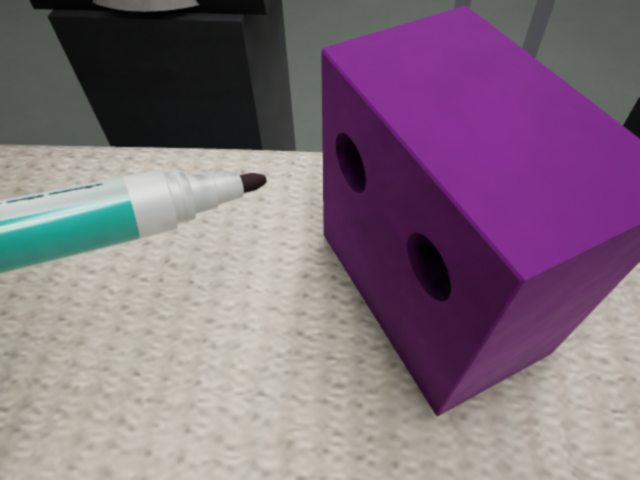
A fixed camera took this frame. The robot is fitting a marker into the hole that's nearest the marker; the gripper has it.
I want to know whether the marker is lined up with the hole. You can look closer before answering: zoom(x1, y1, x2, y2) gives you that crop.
zoom(80, 0, 450, 370)
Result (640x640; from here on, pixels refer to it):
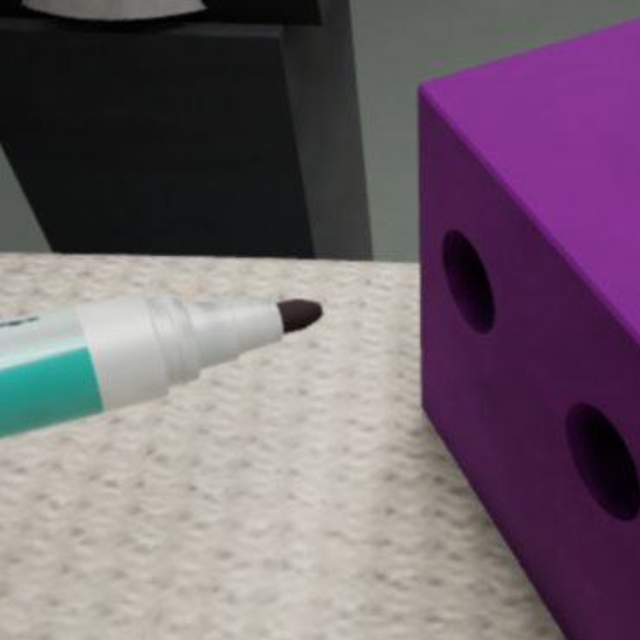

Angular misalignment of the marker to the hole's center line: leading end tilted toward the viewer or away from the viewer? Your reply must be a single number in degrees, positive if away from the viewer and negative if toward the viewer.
8

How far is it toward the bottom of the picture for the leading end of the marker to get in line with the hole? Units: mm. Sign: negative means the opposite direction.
4.1

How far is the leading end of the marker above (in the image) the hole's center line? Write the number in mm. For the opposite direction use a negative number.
4.1

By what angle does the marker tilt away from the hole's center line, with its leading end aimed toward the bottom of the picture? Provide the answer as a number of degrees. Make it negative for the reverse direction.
7

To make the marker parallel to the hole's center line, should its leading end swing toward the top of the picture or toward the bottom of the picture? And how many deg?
up, 7°

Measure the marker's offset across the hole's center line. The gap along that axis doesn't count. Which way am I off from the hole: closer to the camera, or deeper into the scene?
Closer to the camera.

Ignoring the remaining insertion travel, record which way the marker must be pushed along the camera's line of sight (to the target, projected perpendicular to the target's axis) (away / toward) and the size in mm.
Away, 2.8 mm
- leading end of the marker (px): (321, 309)
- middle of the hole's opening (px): (467, 282)
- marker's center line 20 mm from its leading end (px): (198, 336)
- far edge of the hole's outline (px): (449, 288)
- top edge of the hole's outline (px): (449, 230)
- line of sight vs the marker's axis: 71°
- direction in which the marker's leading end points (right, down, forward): [0.88, -0.25, 0.39]
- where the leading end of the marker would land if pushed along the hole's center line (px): (465, 257)
